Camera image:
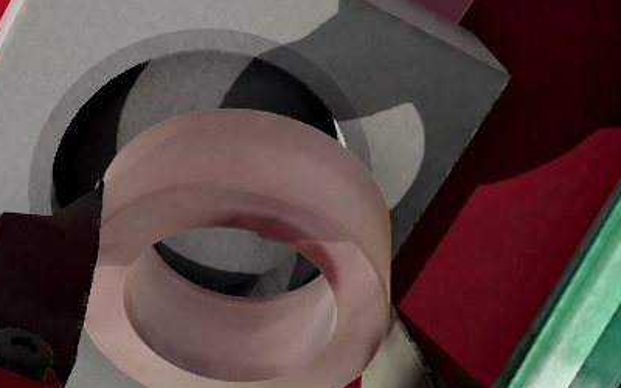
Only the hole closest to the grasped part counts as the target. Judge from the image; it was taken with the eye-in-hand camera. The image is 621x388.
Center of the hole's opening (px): [202, 192]
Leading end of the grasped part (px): [242, 225]
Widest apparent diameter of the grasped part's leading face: 295 px
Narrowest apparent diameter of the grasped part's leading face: 221 px
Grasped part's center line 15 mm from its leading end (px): [230, 299]
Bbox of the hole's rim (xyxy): [51, 50, 351, 322]
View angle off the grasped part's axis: 42 deg
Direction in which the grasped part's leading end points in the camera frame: [0.13, -0.58, 0.81]
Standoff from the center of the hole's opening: 11.2 mm
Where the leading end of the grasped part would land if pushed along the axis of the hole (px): [233, 191]
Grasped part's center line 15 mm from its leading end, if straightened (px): [255, 277]
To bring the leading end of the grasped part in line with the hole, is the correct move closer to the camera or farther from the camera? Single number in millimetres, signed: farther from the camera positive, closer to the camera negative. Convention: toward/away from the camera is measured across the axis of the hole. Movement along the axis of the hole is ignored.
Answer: -1.0
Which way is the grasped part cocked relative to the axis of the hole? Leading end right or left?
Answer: Right
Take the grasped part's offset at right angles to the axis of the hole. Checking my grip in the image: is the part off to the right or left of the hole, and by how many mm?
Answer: Right, 4.7 mm
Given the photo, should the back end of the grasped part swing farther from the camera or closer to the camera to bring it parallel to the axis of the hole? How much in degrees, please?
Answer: Closer, 12 deg
